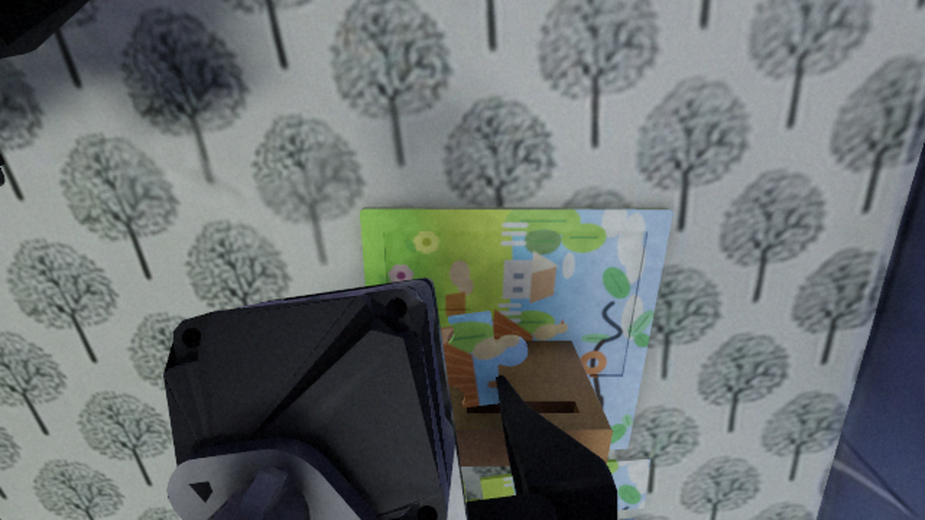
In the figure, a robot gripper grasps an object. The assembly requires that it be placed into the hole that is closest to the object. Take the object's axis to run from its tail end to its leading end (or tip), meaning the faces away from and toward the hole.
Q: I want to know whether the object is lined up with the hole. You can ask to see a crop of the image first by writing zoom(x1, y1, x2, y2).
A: zoom(240, 0, 760, 520)
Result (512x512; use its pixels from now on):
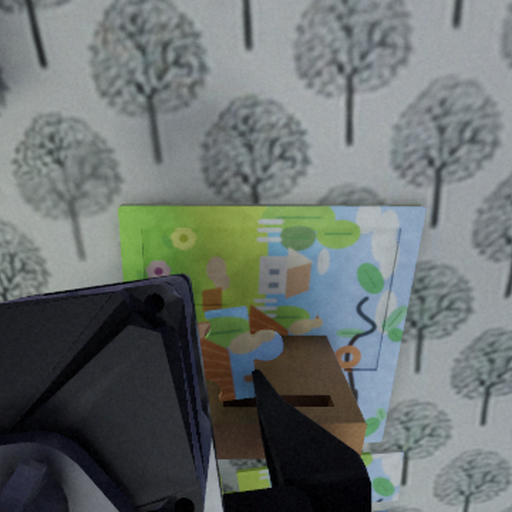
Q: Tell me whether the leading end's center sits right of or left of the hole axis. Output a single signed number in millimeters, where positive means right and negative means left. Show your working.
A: Leading end at (206, 401), hole at (277, 400)
Gap along the axis ≈ 6.3 mm
Pushed straight in, it lands at (206, 414)
Its miss has a component of 70.6 px left
Scale that way ≈ 2.37 px/mm
Offset = 70.6 / 2.37 = 29.8 mm
Answer: -29.8
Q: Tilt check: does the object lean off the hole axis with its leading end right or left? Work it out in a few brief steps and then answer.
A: Leading end at (206, 401)
10 mm back along its center line: (203, 382)
If it were straight, that would be at (207, 381)
The difference has a component of 3.4 px left
At about 2.49 px/mm, that's 3.4 / 2.49 = 1.4 mm
Its tail end leans asin(1.4 / 10) = 8° that way, so its leading end points right
Answer: right
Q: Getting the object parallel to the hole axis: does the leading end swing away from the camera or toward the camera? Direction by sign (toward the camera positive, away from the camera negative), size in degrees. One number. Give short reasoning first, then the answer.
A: If it were straight, the object would be seen about 50° from end-on
It's seen about 48° from end-on
Its tail end leans 50 - 48 = 2° toward the camera, so its leading end points away from the camera
Answer: 2
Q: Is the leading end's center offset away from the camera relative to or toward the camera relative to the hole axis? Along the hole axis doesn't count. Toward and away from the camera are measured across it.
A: toward
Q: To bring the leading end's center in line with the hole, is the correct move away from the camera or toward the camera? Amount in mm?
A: away, 11.8 mm
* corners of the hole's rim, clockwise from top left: (222, 394), (330, 394), (334, 406), (223, 406)
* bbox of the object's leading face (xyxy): [155, 394, 258, 409]
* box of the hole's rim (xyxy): [222, 394, 334, 406]
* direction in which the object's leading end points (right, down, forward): [0.11, 0.90, 0.42]
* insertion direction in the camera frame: [-0.03, 0.92, 0.38]
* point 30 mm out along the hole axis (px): (283, 341)
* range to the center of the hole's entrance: 20.9 cm
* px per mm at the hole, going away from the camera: 1.6
